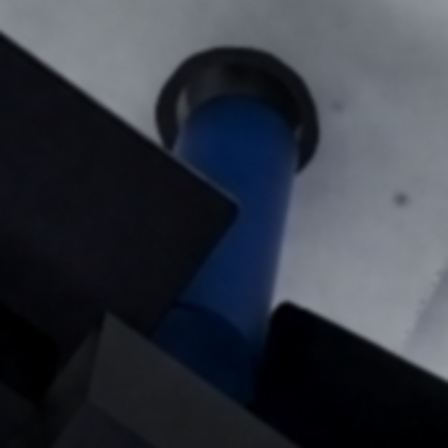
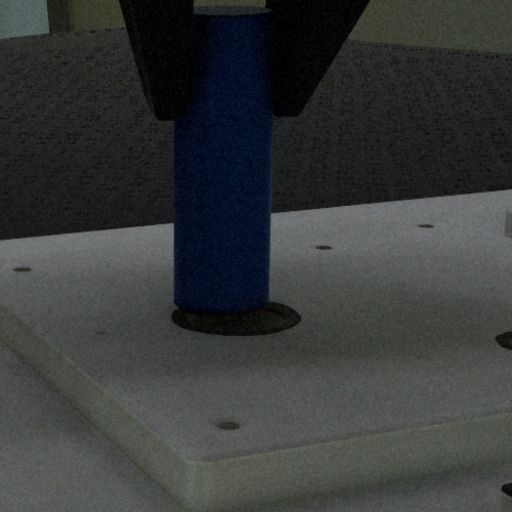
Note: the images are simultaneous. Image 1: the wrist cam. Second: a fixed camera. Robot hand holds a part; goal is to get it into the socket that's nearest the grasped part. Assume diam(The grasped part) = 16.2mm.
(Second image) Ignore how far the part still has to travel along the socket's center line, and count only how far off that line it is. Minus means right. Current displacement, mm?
2.5 mm
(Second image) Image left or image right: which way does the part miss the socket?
Image left
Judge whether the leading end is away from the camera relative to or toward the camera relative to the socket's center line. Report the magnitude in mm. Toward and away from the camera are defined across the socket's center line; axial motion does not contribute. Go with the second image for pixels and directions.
Away, 1.8 mm
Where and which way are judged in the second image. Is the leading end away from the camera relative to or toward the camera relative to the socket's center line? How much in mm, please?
Away, 1.8 mm
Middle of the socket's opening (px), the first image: (238, 120)
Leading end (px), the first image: (238, 147)
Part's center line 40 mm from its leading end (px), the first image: (193, 321)
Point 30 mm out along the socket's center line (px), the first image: (203, 241)
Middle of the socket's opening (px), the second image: (235, 316)
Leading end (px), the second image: (221, 303)
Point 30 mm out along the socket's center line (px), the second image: (238, 141)
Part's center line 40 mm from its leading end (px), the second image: (223, 67)
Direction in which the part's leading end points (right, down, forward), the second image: [0.01, 0.95, 0.31]
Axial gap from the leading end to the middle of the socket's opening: 1.7 mm
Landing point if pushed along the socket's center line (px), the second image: (221, 313)
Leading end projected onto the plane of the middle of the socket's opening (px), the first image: (240, 141)
